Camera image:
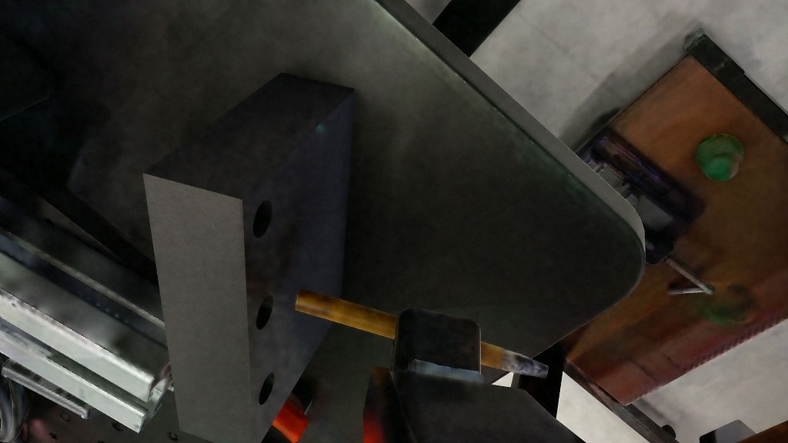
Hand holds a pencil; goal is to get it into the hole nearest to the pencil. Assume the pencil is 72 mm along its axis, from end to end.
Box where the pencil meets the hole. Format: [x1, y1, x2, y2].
[230, 190, 420, 380]
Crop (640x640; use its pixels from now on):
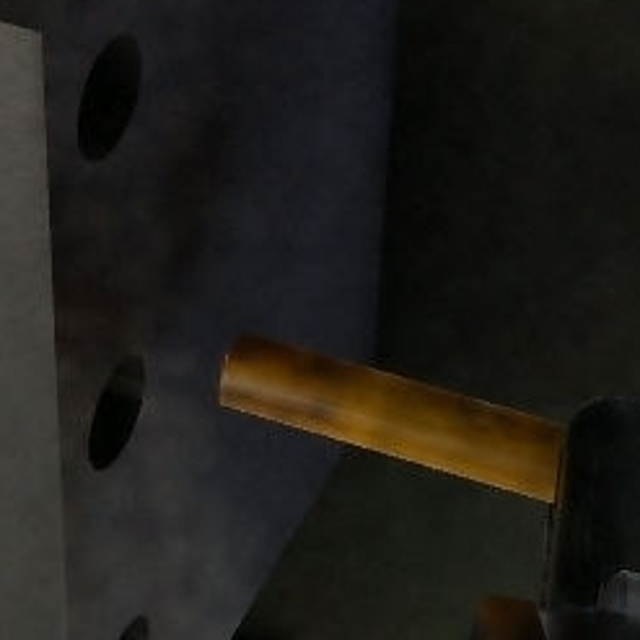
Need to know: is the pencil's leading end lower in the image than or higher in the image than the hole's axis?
higher
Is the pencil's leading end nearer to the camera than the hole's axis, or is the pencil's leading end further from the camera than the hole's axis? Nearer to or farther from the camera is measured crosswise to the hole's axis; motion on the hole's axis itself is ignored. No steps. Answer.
further
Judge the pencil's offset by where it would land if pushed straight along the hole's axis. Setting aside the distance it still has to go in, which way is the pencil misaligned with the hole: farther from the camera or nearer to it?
Farther
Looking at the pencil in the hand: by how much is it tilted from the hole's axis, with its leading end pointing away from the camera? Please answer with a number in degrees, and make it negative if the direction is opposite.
-7
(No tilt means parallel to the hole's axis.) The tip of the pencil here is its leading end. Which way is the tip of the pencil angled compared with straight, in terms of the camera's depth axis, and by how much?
Toward the camera, 7°
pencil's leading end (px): x=221, y=364
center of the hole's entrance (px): x=117, y=412
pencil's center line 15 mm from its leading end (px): x=391, y=414
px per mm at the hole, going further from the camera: 4.2
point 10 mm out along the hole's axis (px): x=228, y=446
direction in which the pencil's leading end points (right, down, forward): [-0.96, -0.27, 0.08]
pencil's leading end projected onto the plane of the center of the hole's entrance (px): x=152, y=344
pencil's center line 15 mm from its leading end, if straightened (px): x=388, y=414
